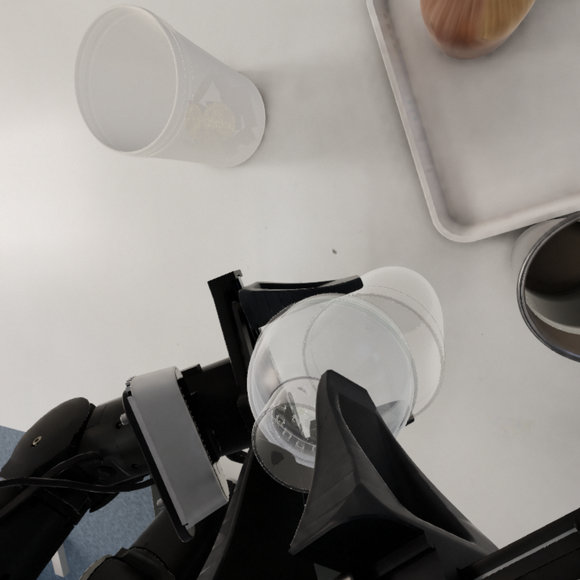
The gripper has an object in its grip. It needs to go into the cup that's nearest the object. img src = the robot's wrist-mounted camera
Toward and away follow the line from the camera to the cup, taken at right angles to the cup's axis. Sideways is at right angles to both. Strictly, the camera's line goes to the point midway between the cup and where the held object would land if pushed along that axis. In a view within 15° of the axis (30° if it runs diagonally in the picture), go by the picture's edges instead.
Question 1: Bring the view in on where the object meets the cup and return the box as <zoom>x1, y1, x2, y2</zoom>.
<zoom>290, 230, 580, 520</zoom>
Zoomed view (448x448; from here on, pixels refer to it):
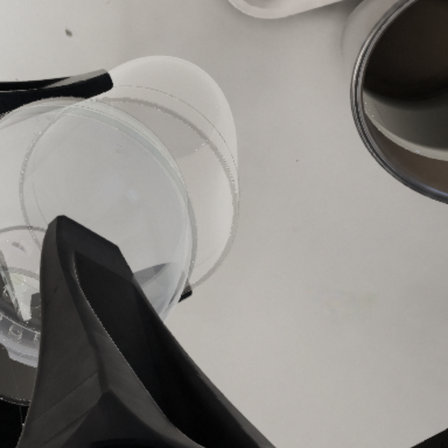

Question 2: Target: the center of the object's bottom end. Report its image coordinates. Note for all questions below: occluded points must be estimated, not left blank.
[72, 203]

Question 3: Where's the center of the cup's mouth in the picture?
[121, 202]

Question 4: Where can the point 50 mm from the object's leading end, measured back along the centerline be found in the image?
[39, 279]

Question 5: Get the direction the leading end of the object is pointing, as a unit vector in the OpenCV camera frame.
[0.30, -0.26, 0.92]

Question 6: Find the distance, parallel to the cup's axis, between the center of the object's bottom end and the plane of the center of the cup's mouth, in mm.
23.1 mm

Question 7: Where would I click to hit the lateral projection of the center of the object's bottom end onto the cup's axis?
[109, 227]

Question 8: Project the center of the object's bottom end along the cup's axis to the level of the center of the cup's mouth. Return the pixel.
[86, 181]

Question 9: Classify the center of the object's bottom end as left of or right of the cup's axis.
left

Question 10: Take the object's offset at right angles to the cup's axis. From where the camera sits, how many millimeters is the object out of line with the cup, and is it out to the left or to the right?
15.8 mm, to the left

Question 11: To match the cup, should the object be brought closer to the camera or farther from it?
Farther

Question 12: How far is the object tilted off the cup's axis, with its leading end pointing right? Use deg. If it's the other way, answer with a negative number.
-5

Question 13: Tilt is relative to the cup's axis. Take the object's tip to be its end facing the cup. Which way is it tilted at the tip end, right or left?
left
